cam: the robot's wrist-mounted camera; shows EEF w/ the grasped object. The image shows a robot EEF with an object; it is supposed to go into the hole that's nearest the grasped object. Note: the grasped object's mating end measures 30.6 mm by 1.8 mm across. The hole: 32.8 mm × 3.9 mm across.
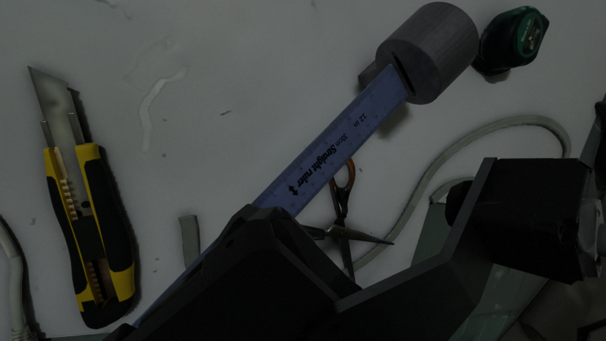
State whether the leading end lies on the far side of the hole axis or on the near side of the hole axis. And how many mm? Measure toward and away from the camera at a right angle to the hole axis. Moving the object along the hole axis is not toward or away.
2 mm to the far side
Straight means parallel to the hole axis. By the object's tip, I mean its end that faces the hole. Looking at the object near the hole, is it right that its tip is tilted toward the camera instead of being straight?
No
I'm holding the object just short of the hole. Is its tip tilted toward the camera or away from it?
Away from the camera.
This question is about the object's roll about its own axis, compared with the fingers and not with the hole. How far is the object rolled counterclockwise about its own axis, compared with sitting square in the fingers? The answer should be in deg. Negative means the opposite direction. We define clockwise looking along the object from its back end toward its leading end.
1
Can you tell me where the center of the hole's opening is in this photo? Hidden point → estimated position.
[404, 74]
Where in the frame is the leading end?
[400, 79]
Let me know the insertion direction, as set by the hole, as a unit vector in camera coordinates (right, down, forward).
[0.72, -0.69, 0.11]
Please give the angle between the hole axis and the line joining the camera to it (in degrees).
55
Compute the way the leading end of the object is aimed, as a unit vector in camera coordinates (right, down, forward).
[0.68, -0.71, 0.19]
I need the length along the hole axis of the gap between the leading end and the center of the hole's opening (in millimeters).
4
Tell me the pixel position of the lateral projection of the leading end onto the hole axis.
[401, 78]
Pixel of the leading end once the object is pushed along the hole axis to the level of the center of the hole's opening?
[403, 75]
